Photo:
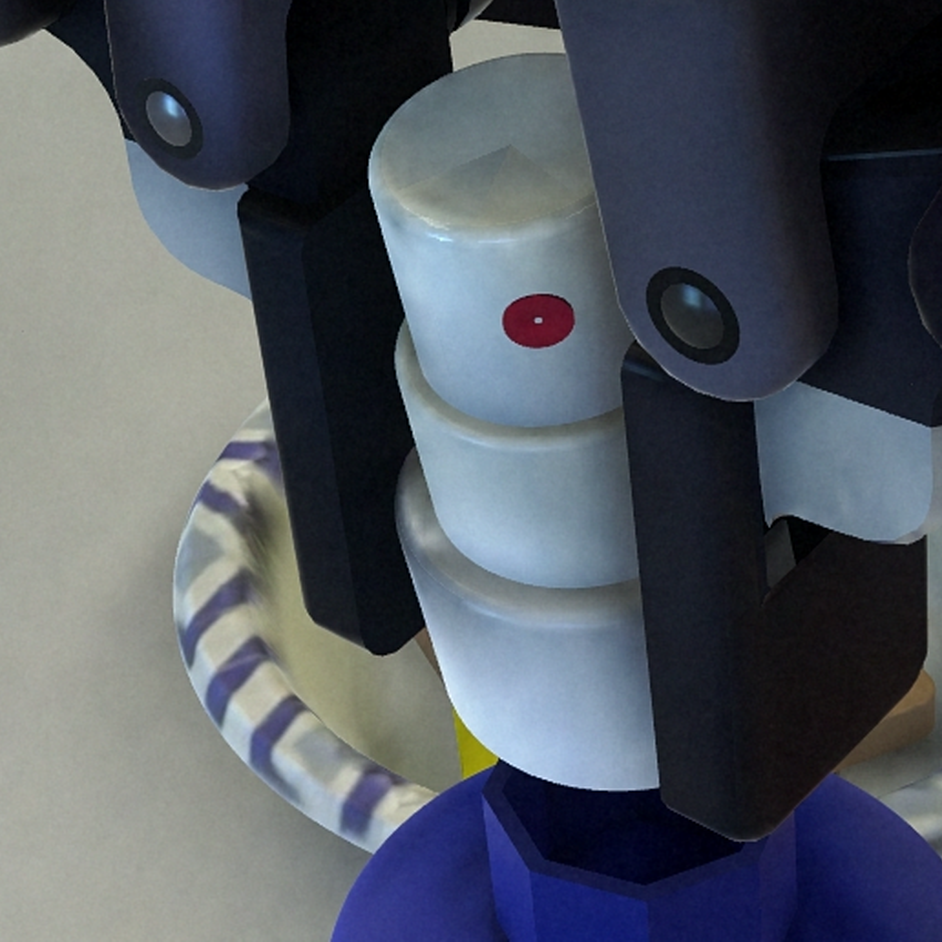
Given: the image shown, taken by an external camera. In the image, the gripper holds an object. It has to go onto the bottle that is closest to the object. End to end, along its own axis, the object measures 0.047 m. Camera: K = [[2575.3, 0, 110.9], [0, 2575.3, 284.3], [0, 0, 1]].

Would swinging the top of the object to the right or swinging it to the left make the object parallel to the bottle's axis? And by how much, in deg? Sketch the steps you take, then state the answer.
Bottom at [634, 636]
30 mm back along its center line: [557, 332]
If it were straight, that would be at [605, 293]
The difference has a component of 51.1 px to the left
At about 15.84 px/mm, that's 51.1 / 15.84 = 3.2 mm
Its top leans asin(3.2 / 30) = 6° that way, so its bottom points to the right
So: 6° right
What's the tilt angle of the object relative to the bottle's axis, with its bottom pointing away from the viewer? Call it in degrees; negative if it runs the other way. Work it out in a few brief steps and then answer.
If it were straight, the object would be seen about 47° from end-on
It's seen about 41° from end-on
Its top leans 47 - 41 = 6° toward the viewer, so its bottom points away from the viewer
So: 6
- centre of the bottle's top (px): [634, 783]
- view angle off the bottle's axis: 44°
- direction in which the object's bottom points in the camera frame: [0.29, 0.73, 0.62]
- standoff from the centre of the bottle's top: 12.9 mm
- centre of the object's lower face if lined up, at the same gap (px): [623, 653]
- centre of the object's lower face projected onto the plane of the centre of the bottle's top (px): [645, 766]
